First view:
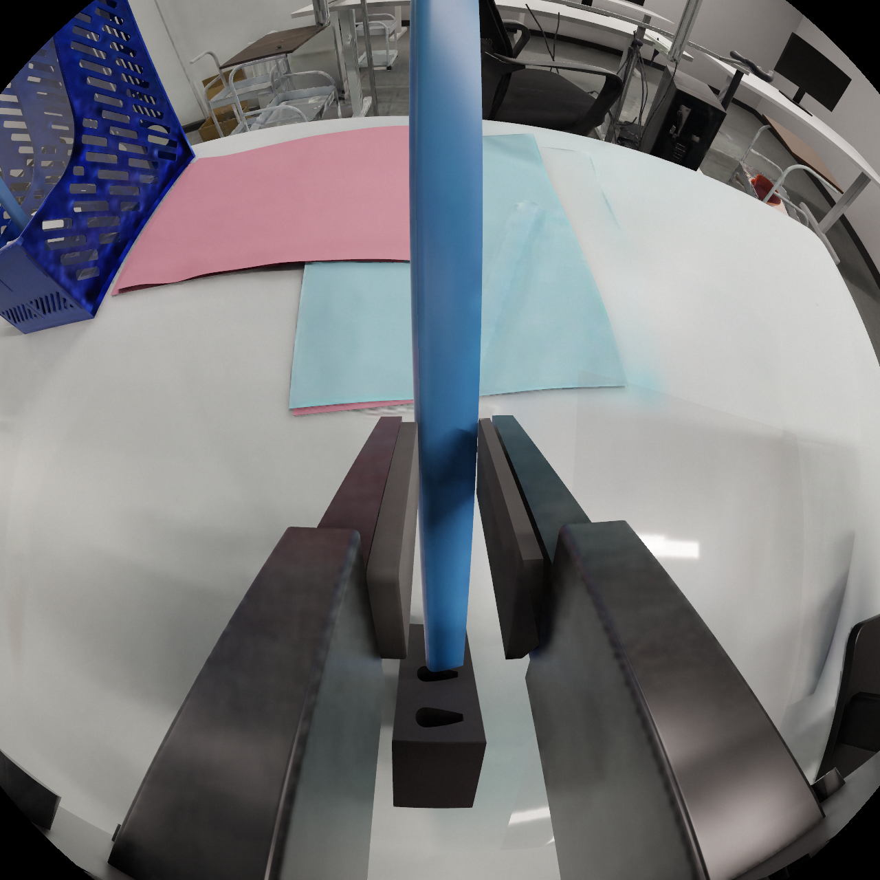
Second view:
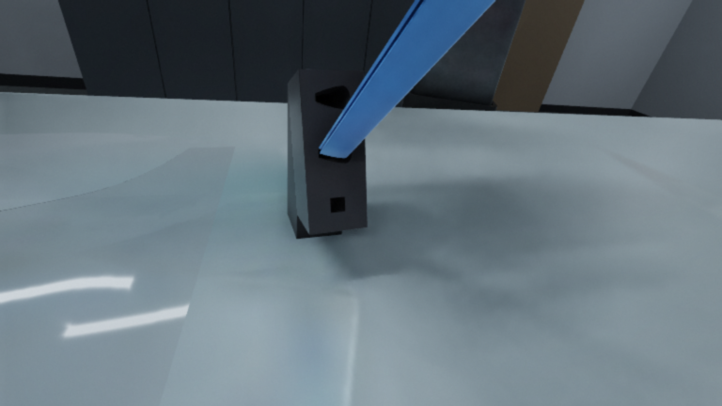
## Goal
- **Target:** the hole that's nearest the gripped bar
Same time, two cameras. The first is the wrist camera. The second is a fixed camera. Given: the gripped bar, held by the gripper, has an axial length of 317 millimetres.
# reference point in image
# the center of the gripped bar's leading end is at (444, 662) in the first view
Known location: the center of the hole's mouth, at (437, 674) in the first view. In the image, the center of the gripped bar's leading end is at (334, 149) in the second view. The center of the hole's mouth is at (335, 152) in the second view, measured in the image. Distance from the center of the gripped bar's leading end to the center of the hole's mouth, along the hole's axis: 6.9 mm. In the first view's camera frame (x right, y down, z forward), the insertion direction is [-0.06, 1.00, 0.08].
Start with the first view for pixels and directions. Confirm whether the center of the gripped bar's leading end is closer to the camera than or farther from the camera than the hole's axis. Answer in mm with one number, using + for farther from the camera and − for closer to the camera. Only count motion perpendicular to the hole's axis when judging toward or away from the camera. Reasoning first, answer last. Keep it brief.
The first view: leading end at (444, 662), hole at (437, 674)
The second view: leading end at (334, 149), hole at (335, 152)
Let g be the gap along the axis, d the offset away from the first view's camera, and s the offset to the right in the first view
s ≈ 2.2 mm
In the first view it looks 4.3 mm out along the axis: 0.77 g + 0.63 d - 0.01 s = 4.3
In the second view it looks -1.2 mm across the axis (down is positive): 0.99 d + 0.16 s = -1.2
Solving: g = 6.9 mm, d = -1.6 mm
So: -1.6
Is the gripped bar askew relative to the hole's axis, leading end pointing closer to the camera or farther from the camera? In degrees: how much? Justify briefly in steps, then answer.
If it were straight, the gripped bar would be seen about 52° from end-on
It's seen about 30° from end-on
Its rear end leans 52 - 30 = 22° closer to the camera, so its leading end points farther from the camera
So: Farther, 22°
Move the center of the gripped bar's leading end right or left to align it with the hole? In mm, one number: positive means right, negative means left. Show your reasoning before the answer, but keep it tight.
Leading end at (444, 662), hole at (437, 674)
Gap along the axis ≈ 6.9 mm
Pushed straight in, it lands at (443, 676)
Its miss has a component of 6.1 px right
Scale that way ≈ 2.76 px/mm
Offset = 6.1 / 2.76 = 2.2 mm
So: -2.2
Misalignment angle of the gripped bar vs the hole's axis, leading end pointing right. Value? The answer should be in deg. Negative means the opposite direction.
2
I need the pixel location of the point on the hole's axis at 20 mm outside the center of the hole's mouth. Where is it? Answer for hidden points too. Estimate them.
(440, 630)
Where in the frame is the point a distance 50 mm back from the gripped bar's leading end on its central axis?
(445, 568)
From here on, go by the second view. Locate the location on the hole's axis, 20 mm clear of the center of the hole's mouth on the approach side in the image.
(348, 155)
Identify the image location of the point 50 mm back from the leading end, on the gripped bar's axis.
(382, 88)
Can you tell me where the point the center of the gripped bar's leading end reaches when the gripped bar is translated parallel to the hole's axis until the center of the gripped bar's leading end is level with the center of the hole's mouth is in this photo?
(330, 149)
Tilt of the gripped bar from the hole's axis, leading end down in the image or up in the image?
Down
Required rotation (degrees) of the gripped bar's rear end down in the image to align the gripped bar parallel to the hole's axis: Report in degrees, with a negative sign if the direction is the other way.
22
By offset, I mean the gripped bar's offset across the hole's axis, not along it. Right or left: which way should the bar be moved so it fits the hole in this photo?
right
